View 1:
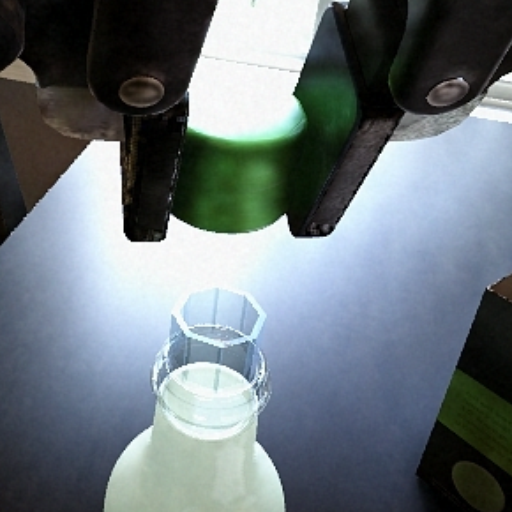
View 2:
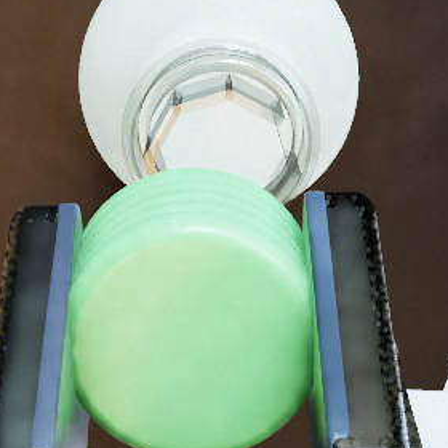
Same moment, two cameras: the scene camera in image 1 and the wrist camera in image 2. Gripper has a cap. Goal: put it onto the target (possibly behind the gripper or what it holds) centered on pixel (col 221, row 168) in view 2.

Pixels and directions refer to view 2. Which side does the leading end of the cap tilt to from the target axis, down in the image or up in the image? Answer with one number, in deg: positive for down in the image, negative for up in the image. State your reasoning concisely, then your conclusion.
Leading end at [193, 277]
10 mm back along its center line: [192, 316]
If it were straight, that would be at [192, 307]
The difference has a component of 9.3 px down in the image
At about 9.57 px/mm, that's 9.3 / 9.57 = 1.0 mm
Its rear end leans asin(1.0 / 10) = 6° that way, so its leading end points up in the image
Answer: -6

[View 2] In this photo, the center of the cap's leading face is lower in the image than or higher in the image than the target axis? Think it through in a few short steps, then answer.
Leading end at [193, 277], target at [221, 168]
Gap along the axis ≈ 33.9 mm
Pushed straight on, it lands at [196, 201]
Its miss has a component of 32.6 px down in the image
Scale that way ≈ 7.57 px/mm
Offset = 32.6 / 7.57 = 4.3 mm
Answer: lower

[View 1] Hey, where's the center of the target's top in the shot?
[219, 313]

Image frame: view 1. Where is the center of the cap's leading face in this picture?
[222, 190]

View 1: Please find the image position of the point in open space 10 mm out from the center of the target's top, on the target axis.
[223, 277]

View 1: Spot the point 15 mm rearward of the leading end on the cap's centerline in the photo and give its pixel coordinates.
[232, 119]

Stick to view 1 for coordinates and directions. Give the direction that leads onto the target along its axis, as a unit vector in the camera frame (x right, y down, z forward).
[-0.08, 0.83, 0.55]

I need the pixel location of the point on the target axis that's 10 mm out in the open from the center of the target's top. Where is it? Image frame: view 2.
[222, 186]

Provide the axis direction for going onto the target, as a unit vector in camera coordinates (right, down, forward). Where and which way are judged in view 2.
[-0.01, -0.24, 0.97]

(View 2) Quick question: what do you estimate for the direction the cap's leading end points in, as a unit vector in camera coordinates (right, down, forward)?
[-0.01, -0.33, 0.94]

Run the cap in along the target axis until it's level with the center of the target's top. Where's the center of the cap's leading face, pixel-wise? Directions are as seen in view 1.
[206, 328]
